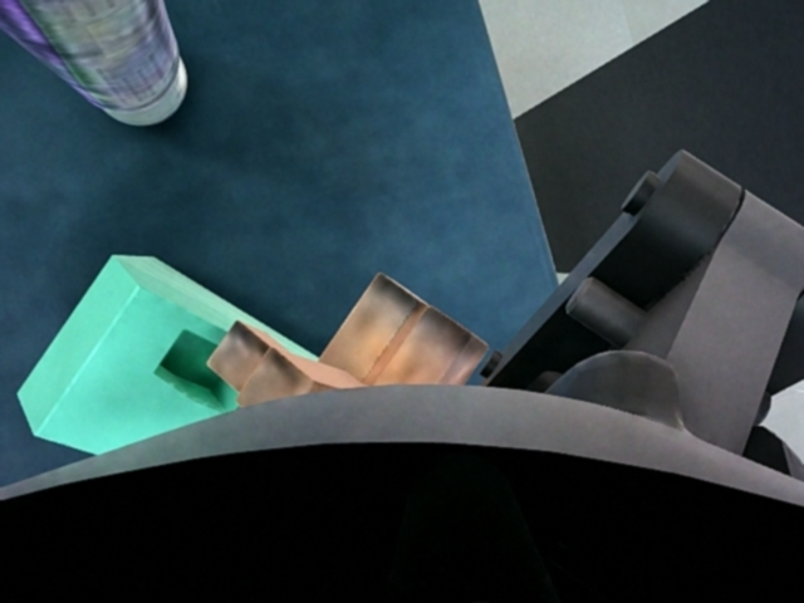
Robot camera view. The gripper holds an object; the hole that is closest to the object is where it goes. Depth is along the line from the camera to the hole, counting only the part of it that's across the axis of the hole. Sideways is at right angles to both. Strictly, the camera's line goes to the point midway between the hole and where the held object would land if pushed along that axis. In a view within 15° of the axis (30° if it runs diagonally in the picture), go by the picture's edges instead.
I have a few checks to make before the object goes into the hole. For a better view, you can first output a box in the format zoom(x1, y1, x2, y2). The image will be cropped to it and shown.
zoom(100, 200, 400, 500)
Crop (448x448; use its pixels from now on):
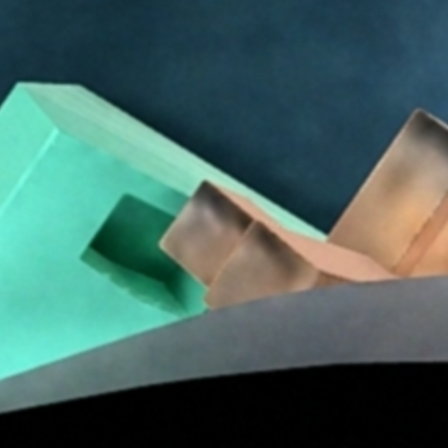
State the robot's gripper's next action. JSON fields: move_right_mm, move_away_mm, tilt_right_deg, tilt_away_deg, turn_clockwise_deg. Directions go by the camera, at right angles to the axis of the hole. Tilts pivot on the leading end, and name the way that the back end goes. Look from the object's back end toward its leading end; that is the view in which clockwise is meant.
{"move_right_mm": -11.0, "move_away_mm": 2.2, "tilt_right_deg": -5, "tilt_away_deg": -16, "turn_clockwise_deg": 0}
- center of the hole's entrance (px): (161,261)
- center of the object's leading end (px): (223,235)
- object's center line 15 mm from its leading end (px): (277,281)
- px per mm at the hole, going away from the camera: 4.4
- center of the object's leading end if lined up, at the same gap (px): (181,284)
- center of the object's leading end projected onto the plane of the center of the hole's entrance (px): (202,213)
